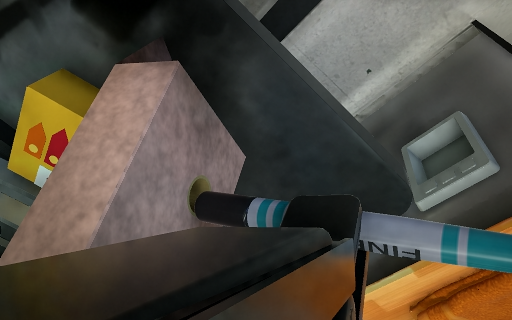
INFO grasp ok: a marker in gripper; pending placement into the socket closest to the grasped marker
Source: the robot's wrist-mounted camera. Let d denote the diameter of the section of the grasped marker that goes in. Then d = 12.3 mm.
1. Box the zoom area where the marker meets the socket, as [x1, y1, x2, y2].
[110, 110, 300, 300]
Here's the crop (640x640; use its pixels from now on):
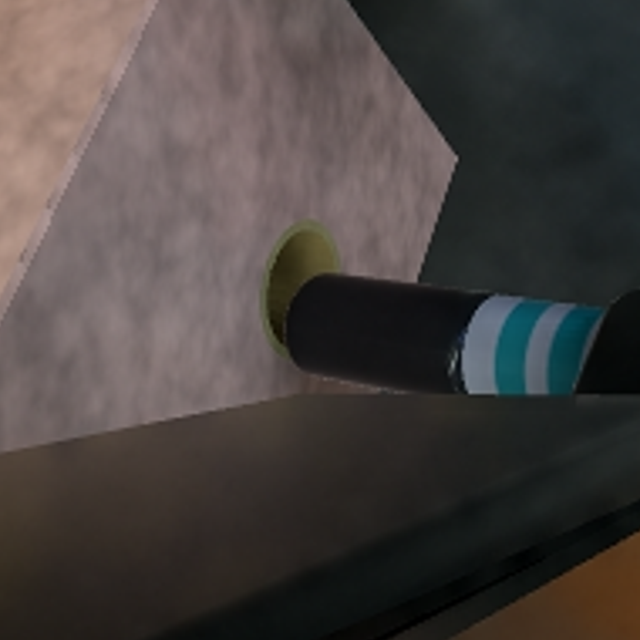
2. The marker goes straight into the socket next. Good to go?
Not yet. Swing the marker's tail end 9° away from the camera, pivoting on its leading end. Move the marker 3.8 mm up in the image and 4.2 mm away from the camera. Then guide it straight in.
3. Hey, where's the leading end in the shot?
(313, 323)
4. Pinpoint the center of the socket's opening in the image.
(302, 289)
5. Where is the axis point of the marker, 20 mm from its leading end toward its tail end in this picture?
(449, 344)
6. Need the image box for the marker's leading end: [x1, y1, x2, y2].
[277, 271, 347, 374]
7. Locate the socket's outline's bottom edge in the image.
(292, 349)
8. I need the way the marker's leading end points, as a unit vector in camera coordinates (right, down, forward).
[-0.83, -0.04, 0.56]
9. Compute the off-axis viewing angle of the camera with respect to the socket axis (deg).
56
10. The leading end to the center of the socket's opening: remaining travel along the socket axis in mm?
5.1 mm
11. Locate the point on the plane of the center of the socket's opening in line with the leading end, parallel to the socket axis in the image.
(278, 317)
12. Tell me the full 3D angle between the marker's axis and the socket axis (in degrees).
9
